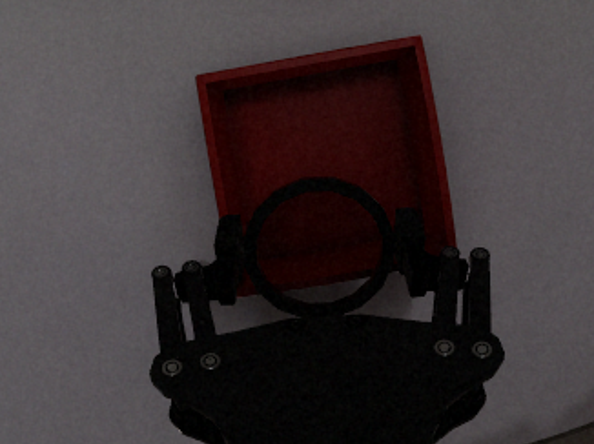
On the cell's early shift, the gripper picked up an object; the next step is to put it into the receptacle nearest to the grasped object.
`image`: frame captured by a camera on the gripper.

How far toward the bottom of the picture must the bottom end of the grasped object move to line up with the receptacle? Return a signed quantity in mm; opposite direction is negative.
-29

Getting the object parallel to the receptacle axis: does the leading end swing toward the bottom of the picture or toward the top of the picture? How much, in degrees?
Can't tell exactly from this view: probably between 17 deg up and 11 deg down. I'd look again from closer, or from another side.

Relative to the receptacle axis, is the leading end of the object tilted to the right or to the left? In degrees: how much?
Unclear from this view: somewhere between 13 deg left and 15 deg right. I'd look again from closer, or from another side.
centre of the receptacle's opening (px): (329, 170)
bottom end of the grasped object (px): (319, 247)
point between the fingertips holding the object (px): (318, 227)
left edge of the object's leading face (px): (243, 247)
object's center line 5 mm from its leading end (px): (319, 252)
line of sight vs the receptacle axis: 6 deg

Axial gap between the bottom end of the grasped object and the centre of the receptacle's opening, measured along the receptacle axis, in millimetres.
Can't tell exactly from nearly end-on: roughly 0 to 10 mm. A look from the side would settle it.
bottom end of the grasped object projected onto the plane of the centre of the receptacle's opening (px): (318, 244)
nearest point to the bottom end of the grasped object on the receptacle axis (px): (330, 172)
